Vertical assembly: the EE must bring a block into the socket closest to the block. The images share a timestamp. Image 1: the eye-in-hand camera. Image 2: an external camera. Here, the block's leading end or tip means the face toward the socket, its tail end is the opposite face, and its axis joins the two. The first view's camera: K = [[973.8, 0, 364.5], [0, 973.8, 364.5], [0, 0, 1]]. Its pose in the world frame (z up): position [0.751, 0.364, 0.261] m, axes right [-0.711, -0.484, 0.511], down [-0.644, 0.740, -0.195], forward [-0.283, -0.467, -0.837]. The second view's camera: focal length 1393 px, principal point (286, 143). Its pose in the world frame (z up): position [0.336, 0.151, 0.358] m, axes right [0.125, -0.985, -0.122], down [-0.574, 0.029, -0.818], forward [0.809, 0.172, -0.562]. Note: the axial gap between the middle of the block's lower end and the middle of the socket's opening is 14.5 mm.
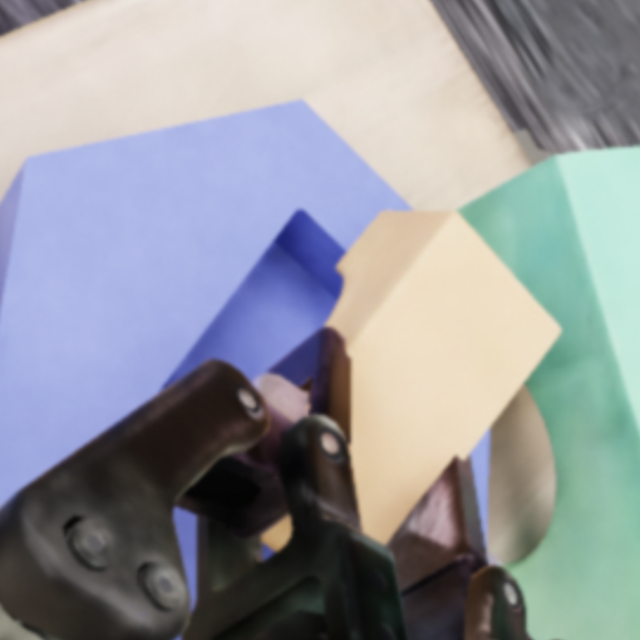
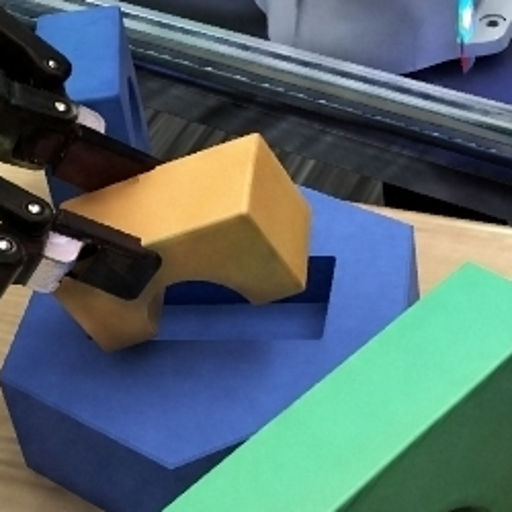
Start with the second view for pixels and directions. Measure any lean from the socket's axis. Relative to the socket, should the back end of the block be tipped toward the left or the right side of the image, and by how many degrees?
Toward the right side, 21.0 degrees

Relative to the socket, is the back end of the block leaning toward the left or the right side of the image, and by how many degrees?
Toward the left side, 21.0 degrees

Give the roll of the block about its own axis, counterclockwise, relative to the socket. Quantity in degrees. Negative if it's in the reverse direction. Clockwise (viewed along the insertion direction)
+2.2

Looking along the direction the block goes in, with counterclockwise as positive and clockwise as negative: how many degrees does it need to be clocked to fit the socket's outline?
-2.2°

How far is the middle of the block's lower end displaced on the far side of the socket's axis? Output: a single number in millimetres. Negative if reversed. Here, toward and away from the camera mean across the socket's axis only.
-9.3

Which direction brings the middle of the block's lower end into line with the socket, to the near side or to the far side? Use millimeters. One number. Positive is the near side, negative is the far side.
-9.3
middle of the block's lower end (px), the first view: (336, 379)
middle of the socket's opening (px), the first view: (278, 374)
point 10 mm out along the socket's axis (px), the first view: (296, 366)
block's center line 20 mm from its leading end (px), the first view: (369, 393)
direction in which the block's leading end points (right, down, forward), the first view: [-0.40, -0.14, 0.91]
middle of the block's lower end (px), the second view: (209, 282)
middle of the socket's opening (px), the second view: (213, 297)
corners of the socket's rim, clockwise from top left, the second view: (113, 259), (336, 255), (323, 339), (85, 340)
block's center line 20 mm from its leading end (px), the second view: (179, 244)
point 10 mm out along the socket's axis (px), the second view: (209, 275)
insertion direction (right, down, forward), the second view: [0.12, 0.82, 0.56]
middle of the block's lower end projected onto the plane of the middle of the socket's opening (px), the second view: (216, 314)
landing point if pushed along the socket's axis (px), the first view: (309, 389)
